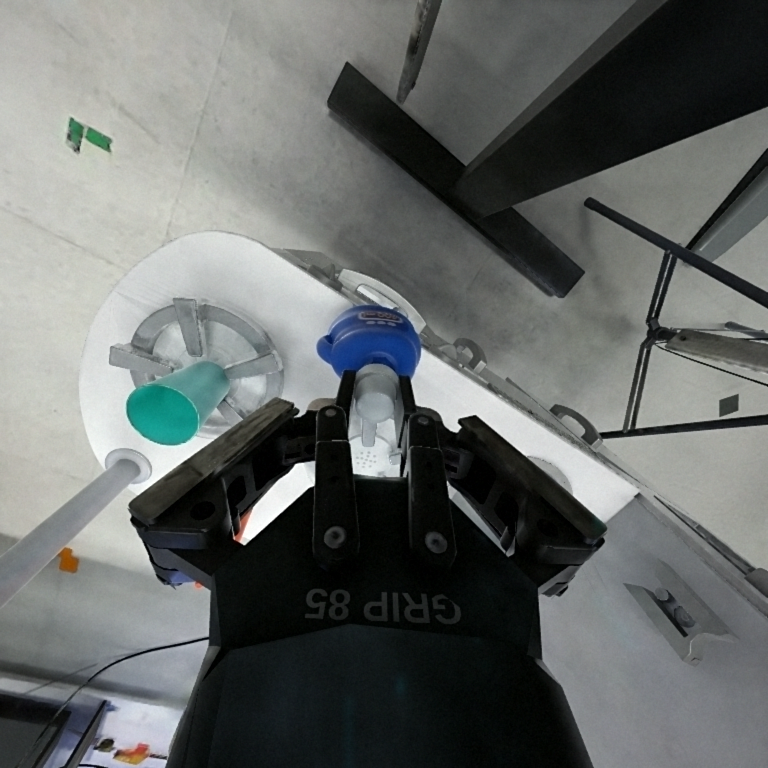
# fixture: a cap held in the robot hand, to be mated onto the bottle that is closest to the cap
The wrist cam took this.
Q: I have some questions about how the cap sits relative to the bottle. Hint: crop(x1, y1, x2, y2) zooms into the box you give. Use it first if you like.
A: crop(340, 330, 440, 430)
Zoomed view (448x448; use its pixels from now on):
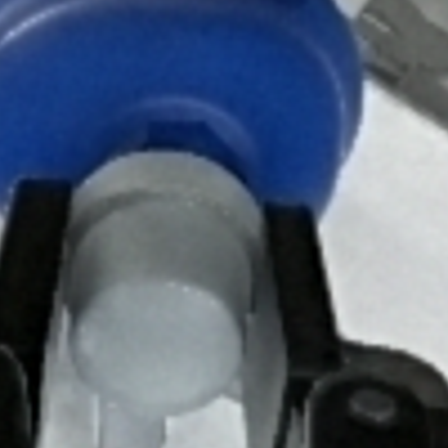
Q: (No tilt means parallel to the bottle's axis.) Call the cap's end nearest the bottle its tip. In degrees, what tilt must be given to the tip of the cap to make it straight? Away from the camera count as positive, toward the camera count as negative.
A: +9°
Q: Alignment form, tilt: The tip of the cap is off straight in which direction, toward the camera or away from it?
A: The tip is off straight by 9° toward the camera.
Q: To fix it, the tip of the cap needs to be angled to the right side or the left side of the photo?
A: It needs to be angled to the left side.
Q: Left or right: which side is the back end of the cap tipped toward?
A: Left
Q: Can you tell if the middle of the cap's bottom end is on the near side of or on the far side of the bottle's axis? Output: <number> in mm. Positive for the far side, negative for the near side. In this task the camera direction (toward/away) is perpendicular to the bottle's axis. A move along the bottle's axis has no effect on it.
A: +0.2
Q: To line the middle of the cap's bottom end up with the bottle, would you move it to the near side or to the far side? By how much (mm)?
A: Near side, 0.2 mm
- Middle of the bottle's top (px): (175, 209)
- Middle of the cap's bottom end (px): (163, 238)
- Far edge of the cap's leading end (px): (172, 321)
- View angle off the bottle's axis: 21°
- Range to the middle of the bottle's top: 18.0 cm
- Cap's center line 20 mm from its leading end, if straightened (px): (168, 306)
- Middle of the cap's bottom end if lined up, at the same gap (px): (178, 235)
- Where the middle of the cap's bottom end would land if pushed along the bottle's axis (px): (161, 211)
